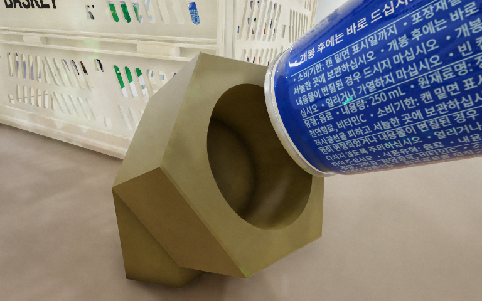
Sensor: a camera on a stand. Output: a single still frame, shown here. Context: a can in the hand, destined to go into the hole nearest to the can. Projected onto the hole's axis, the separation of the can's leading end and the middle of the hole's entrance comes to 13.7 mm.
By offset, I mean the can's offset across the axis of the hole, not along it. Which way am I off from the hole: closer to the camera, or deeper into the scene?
Deeper into the scene.

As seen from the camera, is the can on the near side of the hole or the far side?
far

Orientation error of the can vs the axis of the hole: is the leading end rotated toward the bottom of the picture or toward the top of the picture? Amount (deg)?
up, 1°

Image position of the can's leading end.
(312, 111)

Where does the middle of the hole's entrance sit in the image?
(268, 153)

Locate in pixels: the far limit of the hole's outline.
(306, 137)

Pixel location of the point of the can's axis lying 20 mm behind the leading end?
(364, 91)

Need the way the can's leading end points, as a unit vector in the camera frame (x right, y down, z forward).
[-0.64, 0.22, 0.73]

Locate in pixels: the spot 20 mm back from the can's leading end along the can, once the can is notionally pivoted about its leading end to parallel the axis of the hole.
(364, 90)

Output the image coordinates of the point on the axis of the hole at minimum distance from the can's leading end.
(297, 144)

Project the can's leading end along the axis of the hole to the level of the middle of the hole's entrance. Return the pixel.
(284, 122)
